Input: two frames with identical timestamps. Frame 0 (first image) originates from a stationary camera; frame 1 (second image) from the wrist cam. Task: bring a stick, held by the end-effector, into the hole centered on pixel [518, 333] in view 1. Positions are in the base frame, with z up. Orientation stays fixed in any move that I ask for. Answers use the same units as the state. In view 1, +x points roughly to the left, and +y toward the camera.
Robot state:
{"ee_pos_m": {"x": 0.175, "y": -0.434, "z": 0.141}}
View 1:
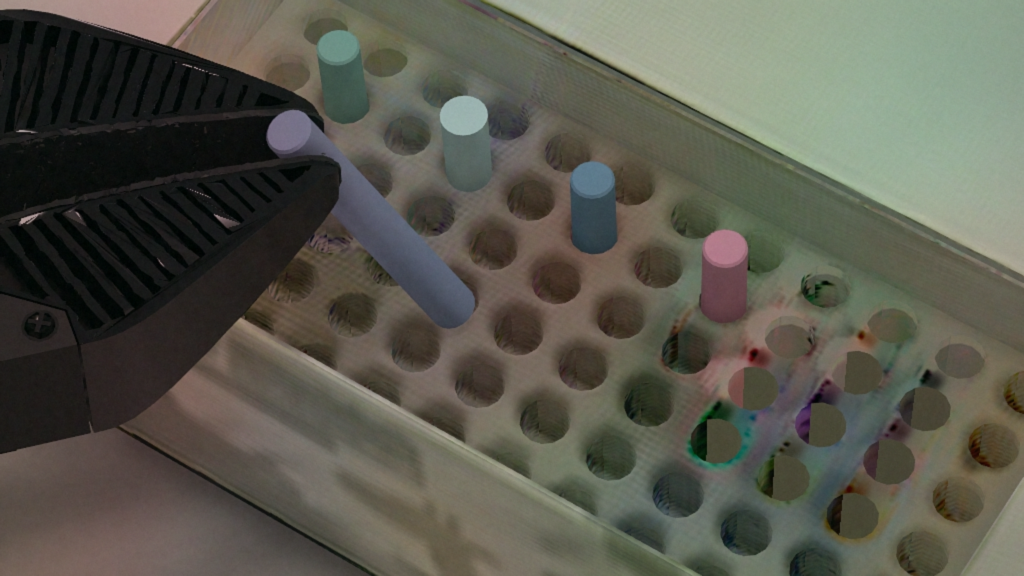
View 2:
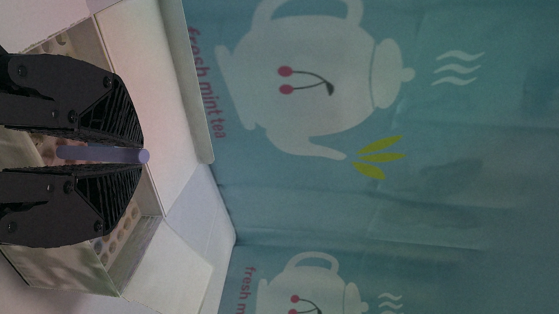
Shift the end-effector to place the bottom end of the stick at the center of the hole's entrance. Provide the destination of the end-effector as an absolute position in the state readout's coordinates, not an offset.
{"x": 0.163, "y": -0.429, "z": 0.138}
